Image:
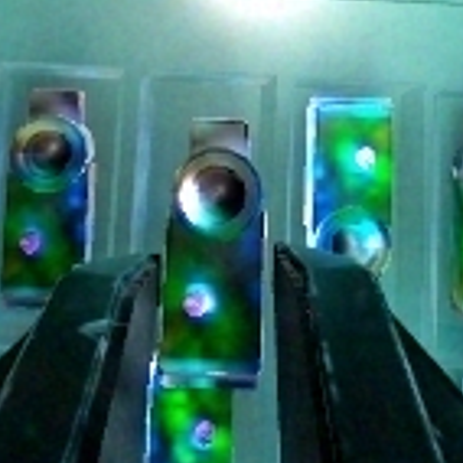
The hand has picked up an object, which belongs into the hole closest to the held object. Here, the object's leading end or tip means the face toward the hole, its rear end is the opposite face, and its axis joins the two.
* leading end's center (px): (215, 242)
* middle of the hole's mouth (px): (202, 203)
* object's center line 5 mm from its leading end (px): (215, 245)
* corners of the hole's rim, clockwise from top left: (141, 67), (277, 74), (266, 343), (123, 338)
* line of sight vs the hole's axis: 7 degrees
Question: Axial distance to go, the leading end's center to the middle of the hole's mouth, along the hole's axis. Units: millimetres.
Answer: Hard to tell when looking along the axis: probably 1 to 14 mm. A look from the side would settle it.
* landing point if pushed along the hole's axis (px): (212, 228)
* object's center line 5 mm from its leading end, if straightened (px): (216, 249)
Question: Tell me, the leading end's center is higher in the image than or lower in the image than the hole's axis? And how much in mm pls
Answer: lower, 3.8 mm
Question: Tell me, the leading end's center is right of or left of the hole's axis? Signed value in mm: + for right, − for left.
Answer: 1.5
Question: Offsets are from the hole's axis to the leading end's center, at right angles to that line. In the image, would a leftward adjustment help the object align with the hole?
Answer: Yes
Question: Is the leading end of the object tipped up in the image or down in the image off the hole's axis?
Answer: down
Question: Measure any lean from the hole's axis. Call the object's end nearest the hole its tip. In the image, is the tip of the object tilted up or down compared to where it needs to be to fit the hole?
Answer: down
